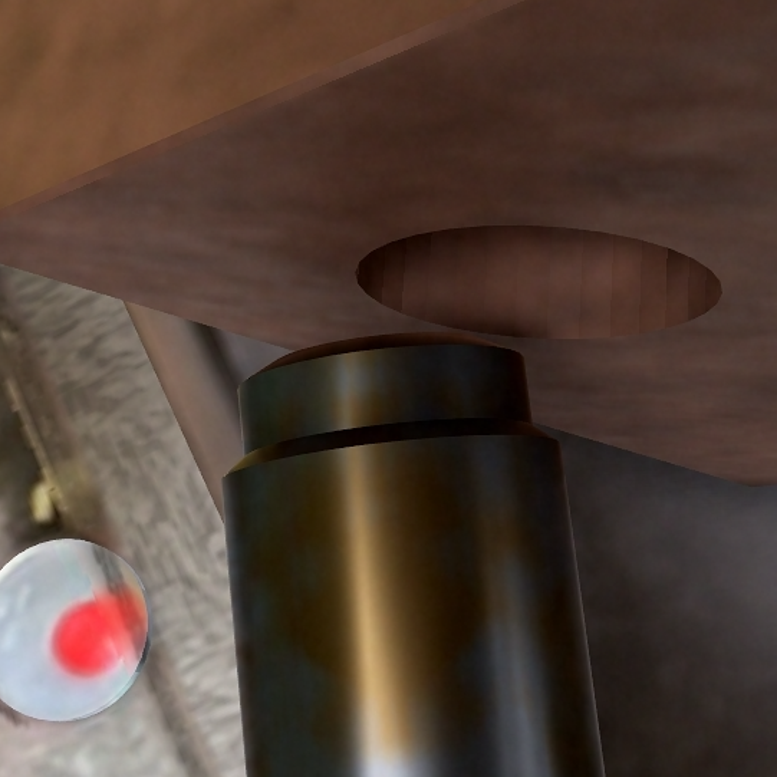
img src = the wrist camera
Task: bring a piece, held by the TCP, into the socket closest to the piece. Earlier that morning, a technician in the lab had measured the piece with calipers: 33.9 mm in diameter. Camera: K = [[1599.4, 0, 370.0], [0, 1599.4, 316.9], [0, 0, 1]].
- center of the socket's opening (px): [536, 288]
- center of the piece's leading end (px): [378, 356]
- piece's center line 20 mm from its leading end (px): [400, 554]
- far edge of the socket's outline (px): [525, 337]
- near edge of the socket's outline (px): [549, 226]
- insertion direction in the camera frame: [0.08, -0.96, 0.28]
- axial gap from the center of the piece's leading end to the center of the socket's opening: 8.4 mm
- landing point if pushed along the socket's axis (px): [385, 278]
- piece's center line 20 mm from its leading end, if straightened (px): [362, 553]
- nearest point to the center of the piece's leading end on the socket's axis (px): [532, 367]
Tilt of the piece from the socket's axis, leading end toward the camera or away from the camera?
toward
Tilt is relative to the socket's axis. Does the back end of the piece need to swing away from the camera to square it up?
No
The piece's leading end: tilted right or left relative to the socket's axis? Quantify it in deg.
11° left
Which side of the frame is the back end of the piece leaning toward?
Right
